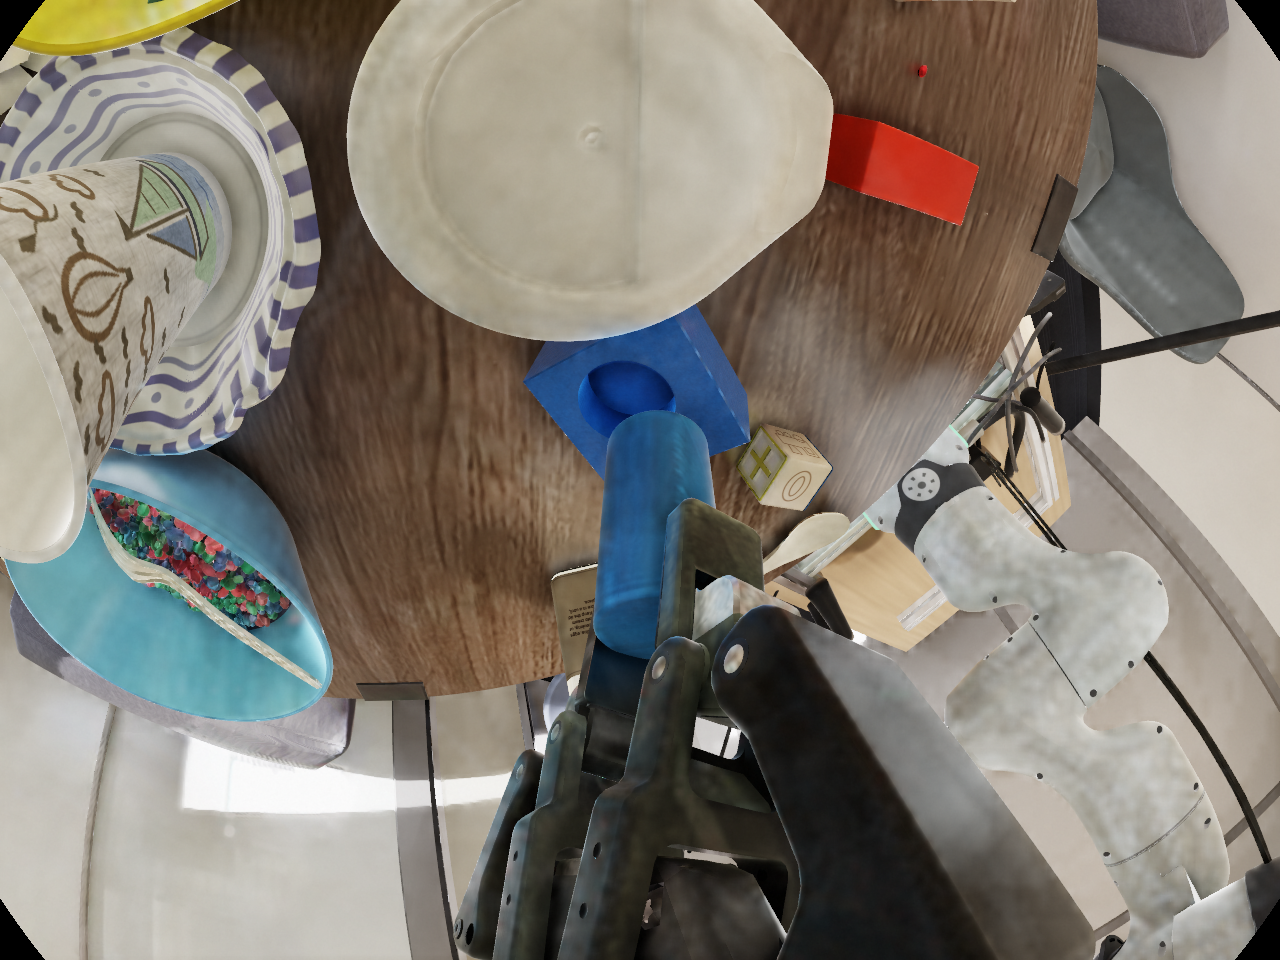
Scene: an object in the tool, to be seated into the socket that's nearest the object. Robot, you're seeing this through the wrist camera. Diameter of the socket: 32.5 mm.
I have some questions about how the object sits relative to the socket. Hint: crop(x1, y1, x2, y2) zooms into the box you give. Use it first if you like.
crop(530, 290, 850, 610)
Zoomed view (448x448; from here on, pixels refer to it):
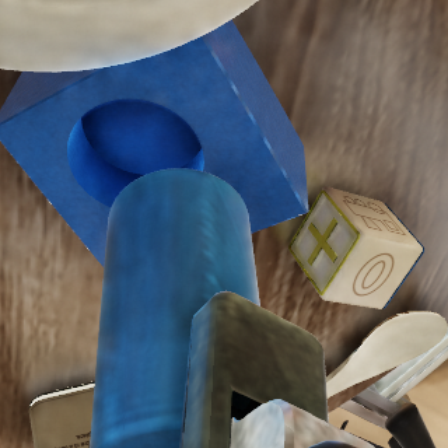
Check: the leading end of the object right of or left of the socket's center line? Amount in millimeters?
Right, 12.3 mm
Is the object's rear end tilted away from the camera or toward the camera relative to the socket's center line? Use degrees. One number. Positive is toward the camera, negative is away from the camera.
-1
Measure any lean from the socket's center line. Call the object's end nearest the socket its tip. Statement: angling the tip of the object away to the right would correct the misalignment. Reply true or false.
true
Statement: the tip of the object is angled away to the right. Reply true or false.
false
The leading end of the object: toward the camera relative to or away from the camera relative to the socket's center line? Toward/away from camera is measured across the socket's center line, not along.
Toward
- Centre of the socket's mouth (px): (134, 159)
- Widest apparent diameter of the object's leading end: 140 px
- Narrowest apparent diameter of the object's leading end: 106 px
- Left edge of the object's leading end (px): (108, 214)
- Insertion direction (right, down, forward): [0.12, -0.67, 0.73]
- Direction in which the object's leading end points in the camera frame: [0.01, -0.69, 0.72]
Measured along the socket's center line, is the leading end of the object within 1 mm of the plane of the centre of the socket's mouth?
No
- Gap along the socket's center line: 23.0 mm
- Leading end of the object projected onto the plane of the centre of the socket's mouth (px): (188, 161)
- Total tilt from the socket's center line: 6 degrees
